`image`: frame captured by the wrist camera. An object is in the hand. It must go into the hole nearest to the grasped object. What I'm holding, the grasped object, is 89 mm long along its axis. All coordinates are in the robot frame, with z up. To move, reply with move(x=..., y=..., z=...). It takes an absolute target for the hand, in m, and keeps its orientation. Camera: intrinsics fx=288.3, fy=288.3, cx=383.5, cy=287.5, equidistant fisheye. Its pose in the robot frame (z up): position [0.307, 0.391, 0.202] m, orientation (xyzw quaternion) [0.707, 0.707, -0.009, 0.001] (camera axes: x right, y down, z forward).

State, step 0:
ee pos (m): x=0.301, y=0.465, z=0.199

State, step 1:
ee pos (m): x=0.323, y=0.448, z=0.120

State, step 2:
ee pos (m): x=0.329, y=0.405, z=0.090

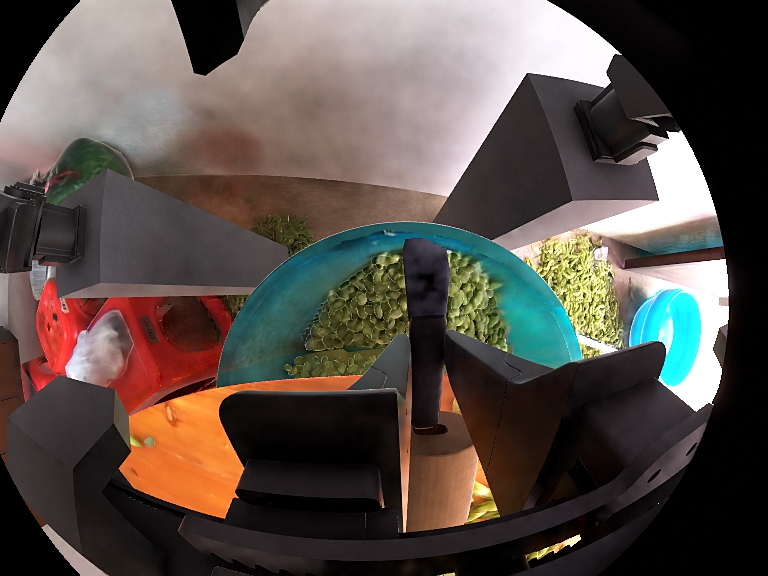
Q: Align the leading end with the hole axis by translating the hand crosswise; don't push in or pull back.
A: move(x=0.329, y=0.408, z=0.090)
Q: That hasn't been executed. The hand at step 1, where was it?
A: x=0.323, y=0.448, z=0.120
